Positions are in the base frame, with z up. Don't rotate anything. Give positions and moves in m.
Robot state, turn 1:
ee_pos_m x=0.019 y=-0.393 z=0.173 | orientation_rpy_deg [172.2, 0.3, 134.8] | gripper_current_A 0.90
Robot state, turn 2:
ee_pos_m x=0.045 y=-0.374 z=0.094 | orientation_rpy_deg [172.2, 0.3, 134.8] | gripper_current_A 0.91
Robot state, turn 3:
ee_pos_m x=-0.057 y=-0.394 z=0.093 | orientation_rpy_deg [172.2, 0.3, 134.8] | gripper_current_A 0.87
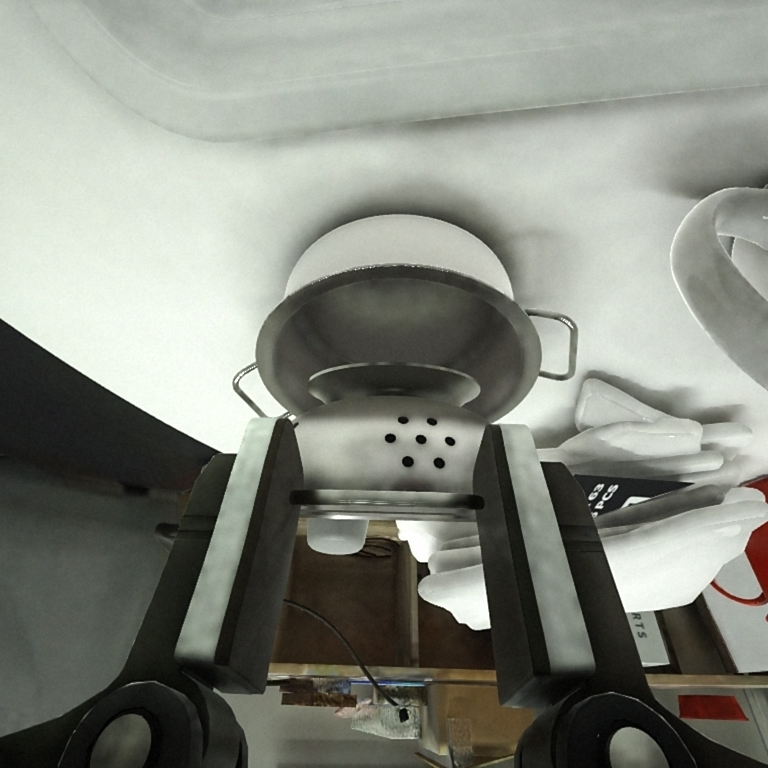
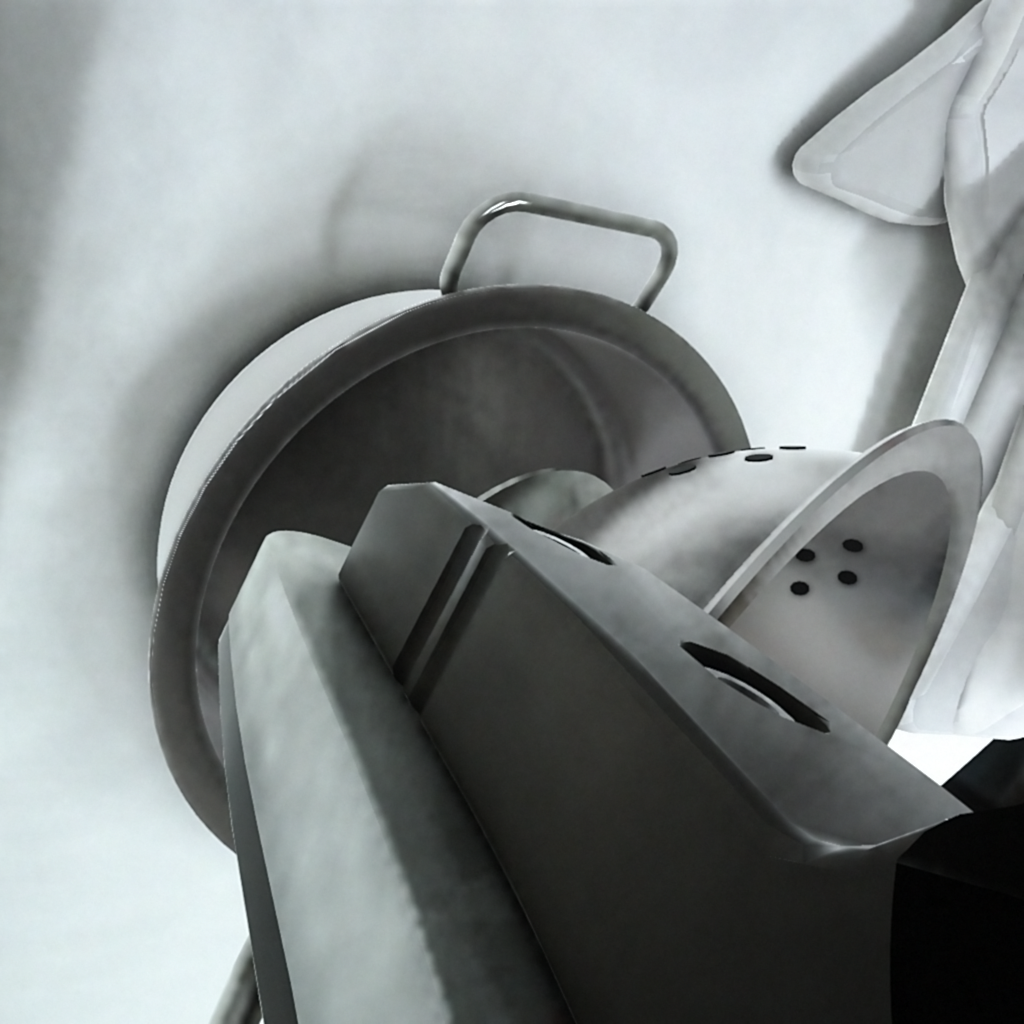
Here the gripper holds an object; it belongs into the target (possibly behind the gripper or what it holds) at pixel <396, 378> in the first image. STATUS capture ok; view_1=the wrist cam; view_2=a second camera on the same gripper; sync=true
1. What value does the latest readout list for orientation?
[172.2, 0.3, 134.8]
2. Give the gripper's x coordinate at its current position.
-0.057
